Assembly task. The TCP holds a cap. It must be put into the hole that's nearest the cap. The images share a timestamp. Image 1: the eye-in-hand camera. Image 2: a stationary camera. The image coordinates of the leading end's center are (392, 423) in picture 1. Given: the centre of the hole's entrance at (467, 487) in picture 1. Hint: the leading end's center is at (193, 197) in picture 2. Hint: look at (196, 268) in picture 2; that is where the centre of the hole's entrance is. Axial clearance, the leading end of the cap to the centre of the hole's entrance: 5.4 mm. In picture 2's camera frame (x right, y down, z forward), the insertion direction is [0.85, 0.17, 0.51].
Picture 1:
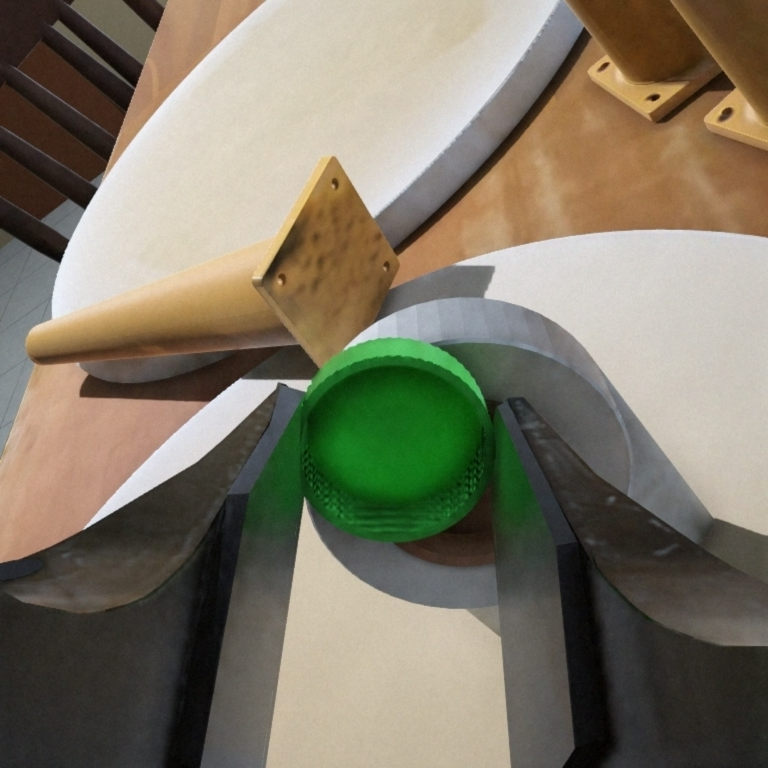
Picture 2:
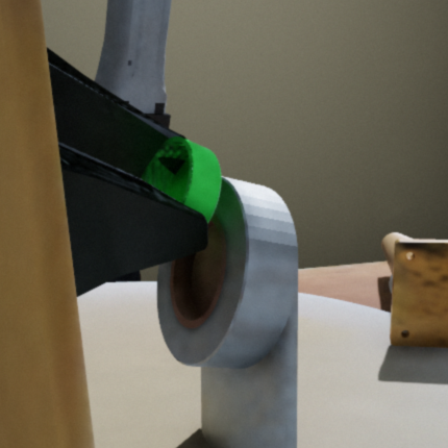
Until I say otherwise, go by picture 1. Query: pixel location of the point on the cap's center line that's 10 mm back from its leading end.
(393, 448)
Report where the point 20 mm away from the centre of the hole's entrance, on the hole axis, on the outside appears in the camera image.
(477, 556)
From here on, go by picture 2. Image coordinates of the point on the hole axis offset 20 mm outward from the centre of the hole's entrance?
(138, 260)
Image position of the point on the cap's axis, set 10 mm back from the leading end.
(167, 188)
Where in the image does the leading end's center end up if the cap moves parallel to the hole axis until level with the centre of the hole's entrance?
(208, 200)
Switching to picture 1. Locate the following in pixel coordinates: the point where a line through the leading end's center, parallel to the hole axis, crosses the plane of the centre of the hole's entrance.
(392, 407)
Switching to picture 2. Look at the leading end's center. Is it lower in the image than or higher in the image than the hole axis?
Higher
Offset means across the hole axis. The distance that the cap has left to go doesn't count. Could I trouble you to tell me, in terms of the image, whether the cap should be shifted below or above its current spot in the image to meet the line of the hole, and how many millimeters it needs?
Below, 22.4 mm
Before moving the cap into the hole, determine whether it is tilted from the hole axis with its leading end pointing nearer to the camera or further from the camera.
Further
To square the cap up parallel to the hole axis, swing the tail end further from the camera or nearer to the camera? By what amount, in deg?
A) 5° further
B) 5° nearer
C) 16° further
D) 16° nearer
A
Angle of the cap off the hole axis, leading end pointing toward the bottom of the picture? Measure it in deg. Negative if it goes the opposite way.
6
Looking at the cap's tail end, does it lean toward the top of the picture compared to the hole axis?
Yes
